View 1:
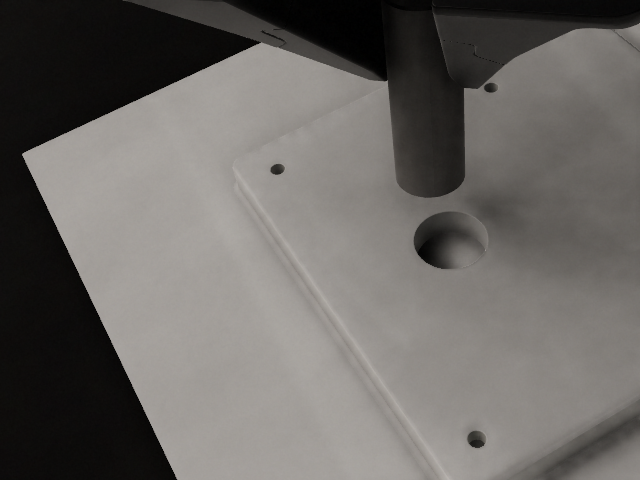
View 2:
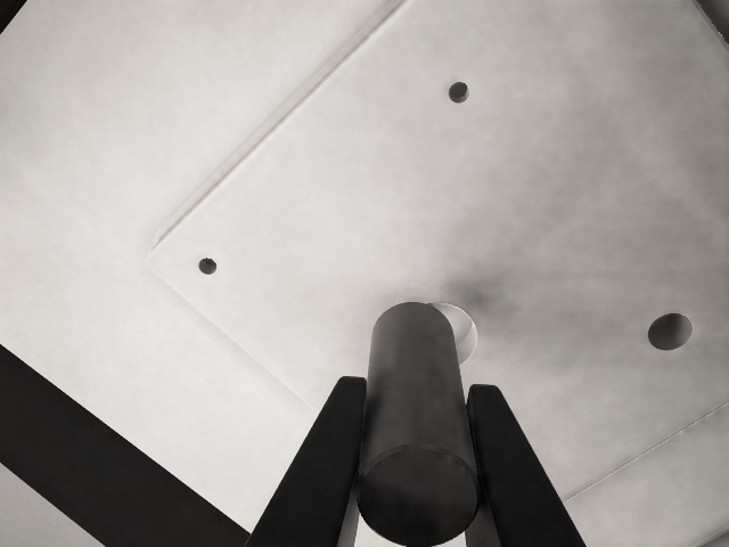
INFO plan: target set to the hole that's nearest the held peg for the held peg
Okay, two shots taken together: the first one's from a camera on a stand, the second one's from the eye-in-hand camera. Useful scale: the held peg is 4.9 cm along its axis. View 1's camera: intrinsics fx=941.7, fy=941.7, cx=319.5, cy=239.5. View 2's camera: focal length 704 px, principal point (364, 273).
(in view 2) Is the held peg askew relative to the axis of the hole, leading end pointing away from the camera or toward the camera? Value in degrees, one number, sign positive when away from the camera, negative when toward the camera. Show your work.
If it were straight, the held peg would be seen about 31° from end-on
It's seen about 25° from end-on
Its back end leans 31 - 25 = 6° toward the camera, so its leading end points away from the camera
Answer: 6

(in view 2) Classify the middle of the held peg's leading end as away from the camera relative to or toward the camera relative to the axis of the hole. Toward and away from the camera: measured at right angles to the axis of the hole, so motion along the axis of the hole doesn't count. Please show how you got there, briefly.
View 2: leading end at (412, 339), hole at (436, 338)
View 1: leading end at (430, 175), hole at (450, 239)
Let g be the gap along the axis, d the offset away from view 2's camera, and s the offset to the right in view 2
s ≈ -4.9 mm
In view 2 it looks -0.2 mm out along the axis: 0.52 g + 0.85 d + 0.03 s = -0.2
In view 1 it looks 14.9 mm out along the axis: 0.61 g - 0.78 d - 0.09 s = 14.9
Solving: g = 13.3 mm, d = -8.2 mm
Answer: Toward
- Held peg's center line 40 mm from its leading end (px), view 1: (423, 26)
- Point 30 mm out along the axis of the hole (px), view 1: (446, 152)
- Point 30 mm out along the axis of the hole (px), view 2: (445, 427)
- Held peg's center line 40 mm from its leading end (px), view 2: (416, 458)
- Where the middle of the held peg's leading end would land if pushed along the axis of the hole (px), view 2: (411, 306)
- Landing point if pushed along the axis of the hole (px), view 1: (432, 211)

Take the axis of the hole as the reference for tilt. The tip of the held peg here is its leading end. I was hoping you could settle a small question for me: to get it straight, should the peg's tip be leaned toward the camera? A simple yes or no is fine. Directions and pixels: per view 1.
No

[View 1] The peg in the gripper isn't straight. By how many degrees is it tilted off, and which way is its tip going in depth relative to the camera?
7°, tip toward the camera
